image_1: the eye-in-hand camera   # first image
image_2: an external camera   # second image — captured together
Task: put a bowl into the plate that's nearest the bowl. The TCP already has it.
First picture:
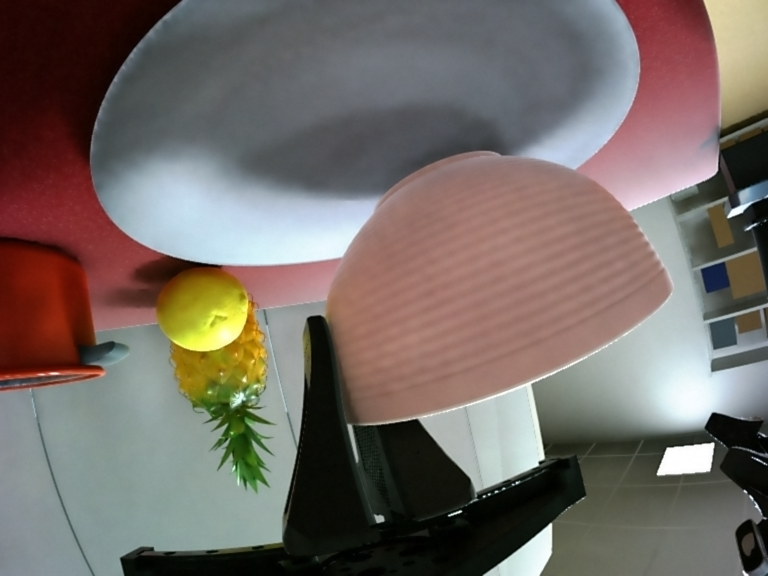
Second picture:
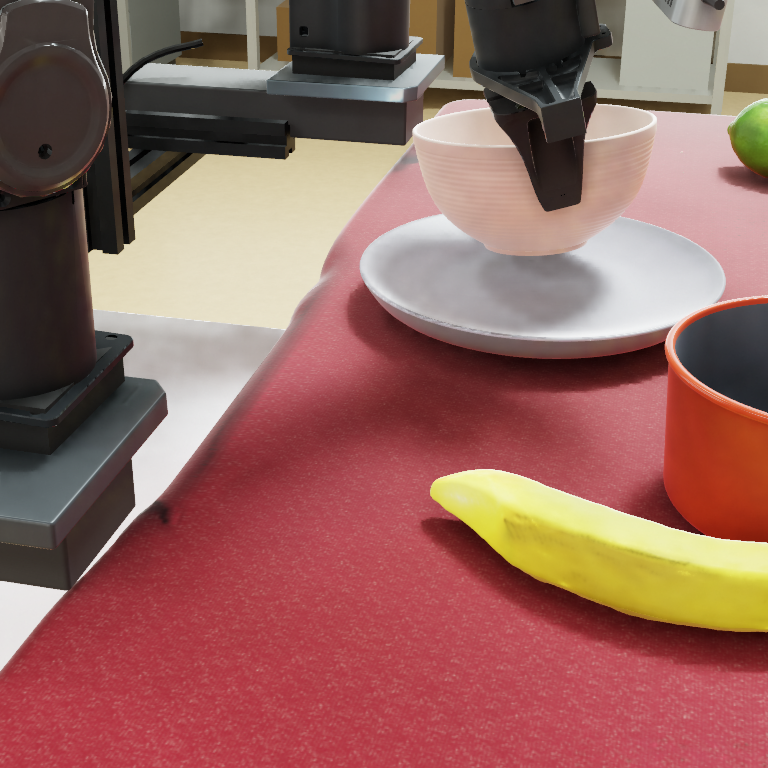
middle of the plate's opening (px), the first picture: (384, 184)
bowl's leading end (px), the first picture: (440, 190)
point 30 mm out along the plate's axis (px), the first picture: (402, 251)
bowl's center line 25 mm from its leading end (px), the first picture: (463, 240)
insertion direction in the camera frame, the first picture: [-0.24, -0.96, 0.14]
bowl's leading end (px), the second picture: (536, 243)
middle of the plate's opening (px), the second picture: (540, 264)
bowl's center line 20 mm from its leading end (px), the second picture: (534, 211)
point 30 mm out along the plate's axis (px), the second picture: (543, 217)
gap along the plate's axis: 0.0042 m
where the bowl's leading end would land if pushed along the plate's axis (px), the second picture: (535, 249)
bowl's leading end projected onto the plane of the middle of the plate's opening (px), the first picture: (437, 182)

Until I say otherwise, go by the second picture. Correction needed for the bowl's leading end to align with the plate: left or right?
right

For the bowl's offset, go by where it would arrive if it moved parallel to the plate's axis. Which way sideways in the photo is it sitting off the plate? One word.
left

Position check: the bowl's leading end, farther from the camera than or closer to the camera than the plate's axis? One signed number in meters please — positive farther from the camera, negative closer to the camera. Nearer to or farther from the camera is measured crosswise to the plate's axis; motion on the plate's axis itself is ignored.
+0.0262

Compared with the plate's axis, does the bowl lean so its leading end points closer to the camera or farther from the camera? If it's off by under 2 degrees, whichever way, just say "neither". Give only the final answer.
closer

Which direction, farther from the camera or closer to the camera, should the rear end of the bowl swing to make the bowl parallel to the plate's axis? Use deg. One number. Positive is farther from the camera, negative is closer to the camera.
-6

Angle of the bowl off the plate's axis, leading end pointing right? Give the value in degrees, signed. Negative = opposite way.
+6

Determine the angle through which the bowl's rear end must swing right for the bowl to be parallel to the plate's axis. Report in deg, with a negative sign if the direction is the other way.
+6
